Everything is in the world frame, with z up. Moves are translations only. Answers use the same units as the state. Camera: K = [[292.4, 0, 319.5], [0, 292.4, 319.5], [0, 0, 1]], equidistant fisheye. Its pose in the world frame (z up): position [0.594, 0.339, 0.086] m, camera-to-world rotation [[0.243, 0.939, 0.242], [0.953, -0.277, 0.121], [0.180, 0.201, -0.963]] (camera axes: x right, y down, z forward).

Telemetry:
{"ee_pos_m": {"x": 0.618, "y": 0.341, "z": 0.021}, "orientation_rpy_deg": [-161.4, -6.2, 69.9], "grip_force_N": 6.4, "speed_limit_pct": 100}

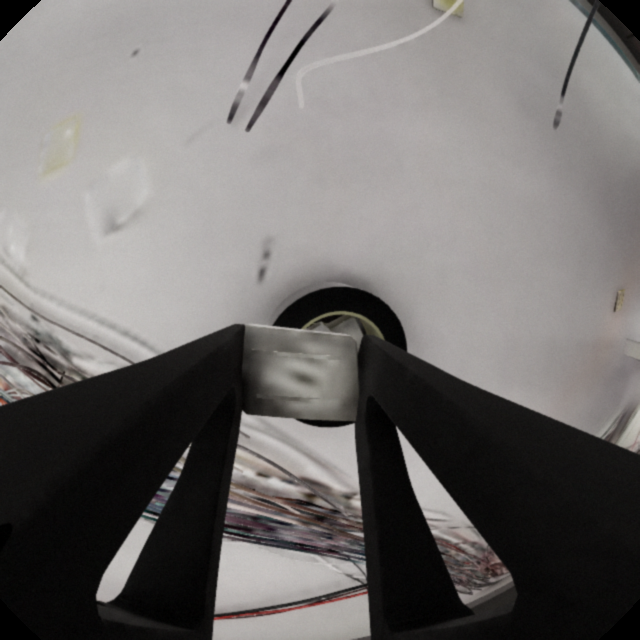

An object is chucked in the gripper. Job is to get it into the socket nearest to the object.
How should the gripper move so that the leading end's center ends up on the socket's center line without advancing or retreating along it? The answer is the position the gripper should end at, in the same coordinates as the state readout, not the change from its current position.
{"x": 0.633, "y": 0.356, "z": 0.021}
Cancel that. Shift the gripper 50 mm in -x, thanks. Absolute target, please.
{"x": 0.568, "y": 0.341, "z": 0.021}
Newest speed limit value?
100%
